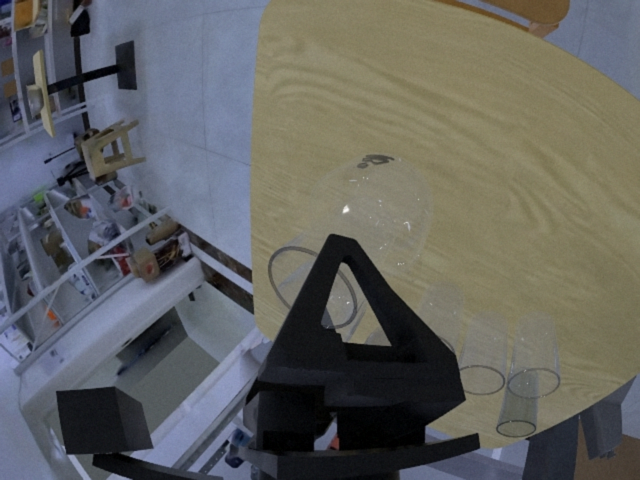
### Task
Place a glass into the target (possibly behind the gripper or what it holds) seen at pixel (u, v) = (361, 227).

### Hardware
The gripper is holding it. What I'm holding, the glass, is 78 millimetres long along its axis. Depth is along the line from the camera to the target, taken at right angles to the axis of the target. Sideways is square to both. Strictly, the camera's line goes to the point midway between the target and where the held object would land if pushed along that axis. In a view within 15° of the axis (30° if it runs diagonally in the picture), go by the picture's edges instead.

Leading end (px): (365, 224)
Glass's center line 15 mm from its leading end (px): (357, 234)
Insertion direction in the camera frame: [0.51, -0.50, 0.70]
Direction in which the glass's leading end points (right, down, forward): [0.50, -0.50, 0.71]
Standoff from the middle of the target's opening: 0.0025 m
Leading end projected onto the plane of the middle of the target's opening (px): (367, 222)
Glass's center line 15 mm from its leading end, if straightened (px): (357, 234)
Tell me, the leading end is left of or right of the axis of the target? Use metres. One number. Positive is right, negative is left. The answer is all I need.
0.0005
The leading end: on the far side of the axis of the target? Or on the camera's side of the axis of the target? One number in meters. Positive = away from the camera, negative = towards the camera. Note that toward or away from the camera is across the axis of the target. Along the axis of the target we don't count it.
-0.0069
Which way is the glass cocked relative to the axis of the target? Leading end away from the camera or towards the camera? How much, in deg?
Away, 1°
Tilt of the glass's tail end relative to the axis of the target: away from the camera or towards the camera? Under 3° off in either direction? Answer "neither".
neither
